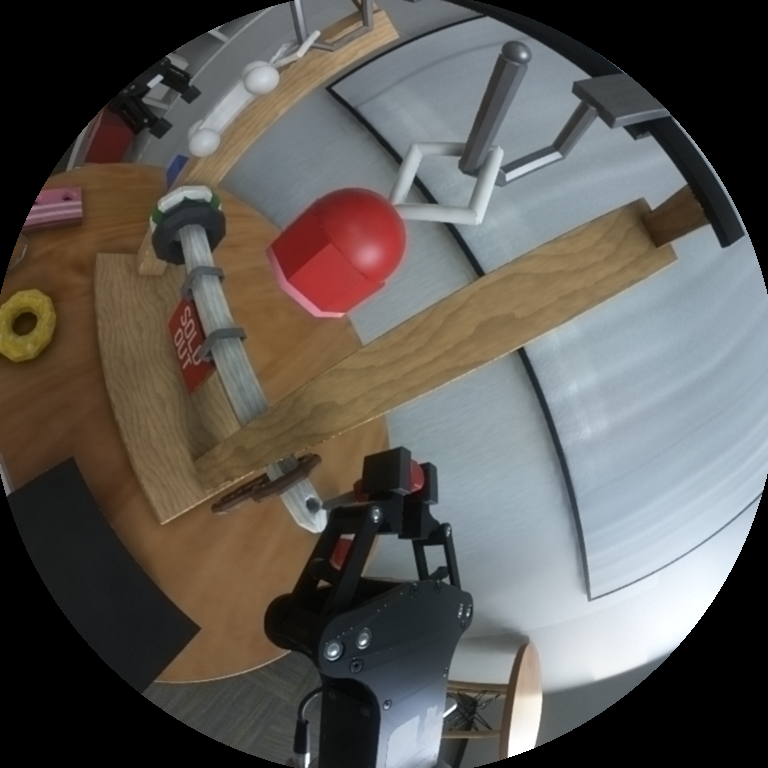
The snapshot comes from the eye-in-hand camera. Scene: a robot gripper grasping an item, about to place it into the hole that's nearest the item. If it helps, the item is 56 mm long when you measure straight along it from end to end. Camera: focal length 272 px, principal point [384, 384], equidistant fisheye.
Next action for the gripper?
Tilt the item's tail end 4.6 degrees down in the image, pivoting on its leading end. Shift the item 3 mm up in the image and 2 mm towards the camera. Then guide it straight in.
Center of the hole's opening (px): [312, 504]
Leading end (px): [323, 507]
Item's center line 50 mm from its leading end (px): [404, 476]
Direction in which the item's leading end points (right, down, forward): [-0.79, 0.49, 0.38]
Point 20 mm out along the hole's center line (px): [340, 497]
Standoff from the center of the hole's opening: 5 mm
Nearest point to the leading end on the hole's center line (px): [318, 502]
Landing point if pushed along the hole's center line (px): [317, 508]
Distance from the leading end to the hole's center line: 4 mm
